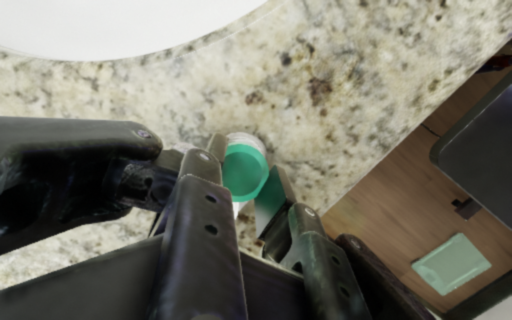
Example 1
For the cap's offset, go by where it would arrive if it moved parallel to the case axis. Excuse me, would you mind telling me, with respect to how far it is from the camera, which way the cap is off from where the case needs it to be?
Too far from the camera
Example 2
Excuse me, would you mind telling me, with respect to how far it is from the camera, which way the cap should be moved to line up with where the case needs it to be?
Nearer the camera
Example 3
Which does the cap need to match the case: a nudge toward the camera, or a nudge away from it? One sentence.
It needs a nudge toward the camera.
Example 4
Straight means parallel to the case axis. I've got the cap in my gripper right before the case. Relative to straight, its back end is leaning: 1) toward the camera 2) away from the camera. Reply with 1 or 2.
1
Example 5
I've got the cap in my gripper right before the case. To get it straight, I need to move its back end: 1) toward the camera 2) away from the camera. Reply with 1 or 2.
2
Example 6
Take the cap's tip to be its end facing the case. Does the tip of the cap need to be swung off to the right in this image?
Yes.
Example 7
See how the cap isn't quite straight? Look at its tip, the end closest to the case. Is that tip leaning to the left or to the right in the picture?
Left
